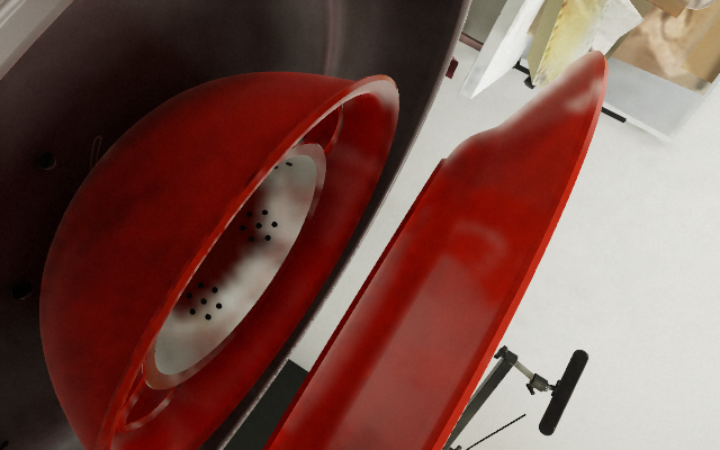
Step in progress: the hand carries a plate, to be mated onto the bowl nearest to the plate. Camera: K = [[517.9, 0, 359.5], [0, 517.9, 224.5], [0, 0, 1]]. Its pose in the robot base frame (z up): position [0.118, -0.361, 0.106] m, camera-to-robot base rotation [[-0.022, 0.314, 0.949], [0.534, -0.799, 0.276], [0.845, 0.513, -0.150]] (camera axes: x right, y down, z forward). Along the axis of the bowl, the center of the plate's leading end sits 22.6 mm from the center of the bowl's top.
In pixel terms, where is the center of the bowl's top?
(281, 287)
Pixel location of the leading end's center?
(343, 319)
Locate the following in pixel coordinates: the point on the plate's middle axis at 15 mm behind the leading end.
(375, 339)
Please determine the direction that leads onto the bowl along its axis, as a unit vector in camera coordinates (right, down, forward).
[-0.85, -0.51, 0.15]
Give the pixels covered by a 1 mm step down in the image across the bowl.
2.9
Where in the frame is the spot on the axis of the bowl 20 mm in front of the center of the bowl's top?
(328, 317)
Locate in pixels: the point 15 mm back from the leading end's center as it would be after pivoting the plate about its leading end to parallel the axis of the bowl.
(375, 340)
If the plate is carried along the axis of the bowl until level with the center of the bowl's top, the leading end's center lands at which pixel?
(297, 290)
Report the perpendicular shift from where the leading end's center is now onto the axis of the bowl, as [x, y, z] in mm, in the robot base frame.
[-28.7, -5.5, 0.0]
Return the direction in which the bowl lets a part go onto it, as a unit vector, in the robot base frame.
[0.00, 0.00, -1.00]
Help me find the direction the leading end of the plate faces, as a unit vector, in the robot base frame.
[-0.07, -0.02, -1.00]
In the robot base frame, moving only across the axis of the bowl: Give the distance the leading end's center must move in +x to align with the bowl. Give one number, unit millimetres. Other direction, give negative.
-29
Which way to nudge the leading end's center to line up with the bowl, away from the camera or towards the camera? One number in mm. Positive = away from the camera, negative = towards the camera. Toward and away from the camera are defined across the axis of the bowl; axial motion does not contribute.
-29
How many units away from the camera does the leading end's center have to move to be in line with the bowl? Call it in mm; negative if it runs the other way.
-29
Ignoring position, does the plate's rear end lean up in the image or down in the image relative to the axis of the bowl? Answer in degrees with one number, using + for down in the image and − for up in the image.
-0.6
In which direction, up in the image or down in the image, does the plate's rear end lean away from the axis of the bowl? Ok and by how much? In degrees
0.6 deg up
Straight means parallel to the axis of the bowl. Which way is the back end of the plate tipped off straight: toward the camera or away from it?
The back end is tipped away from the camera.
